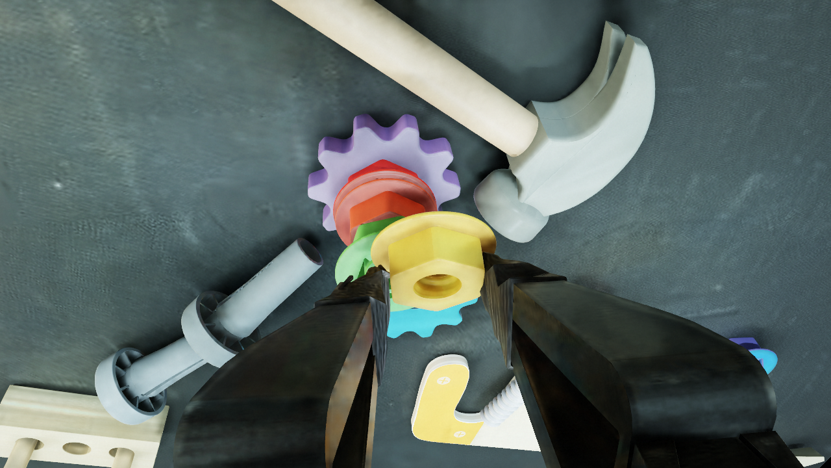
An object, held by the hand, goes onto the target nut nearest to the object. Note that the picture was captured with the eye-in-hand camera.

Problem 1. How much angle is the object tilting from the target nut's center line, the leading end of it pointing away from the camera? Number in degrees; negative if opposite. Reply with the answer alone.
-13

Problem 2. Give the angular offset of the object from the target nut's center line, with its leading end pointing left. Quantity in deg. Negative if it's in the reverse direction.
-3

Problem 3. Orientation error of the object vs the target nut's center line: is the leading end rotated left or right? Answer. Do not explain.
right

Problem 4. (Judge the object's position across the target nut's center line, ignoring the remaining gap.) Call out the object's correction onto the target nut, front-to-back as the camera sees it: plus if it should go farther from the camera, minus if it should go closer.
+15.4 mm

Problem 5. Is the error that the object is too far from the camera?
No

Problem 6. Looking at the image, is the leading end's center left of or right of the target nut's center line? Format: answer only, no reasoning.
right

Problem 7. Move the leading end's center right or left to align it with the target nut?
left

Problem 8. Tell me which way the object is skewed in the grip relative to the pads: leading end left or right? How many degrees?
0°

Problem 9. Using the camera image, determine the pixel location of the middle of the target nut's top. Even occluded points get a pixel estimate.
(392, 275)

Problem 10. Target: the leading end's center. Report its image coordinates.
(433, 248)

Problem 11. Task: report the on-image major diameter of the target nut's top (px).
115

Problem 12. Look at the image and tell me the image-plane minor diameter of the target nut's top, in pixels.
80

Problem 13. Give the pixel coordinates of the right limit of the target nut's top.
(449, 267)

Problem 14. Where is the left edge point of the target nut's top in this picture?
(335, 283)

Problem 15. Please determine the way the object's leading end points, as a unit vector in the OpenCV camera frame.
[-0.07, -0.81, 0.58]

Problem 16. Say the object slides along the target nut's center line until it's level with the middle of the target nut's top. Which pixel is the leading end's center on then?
(430, 232)

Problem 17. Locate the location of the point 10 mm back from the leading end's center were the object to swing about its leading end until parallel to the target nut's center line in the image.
(437, 274)
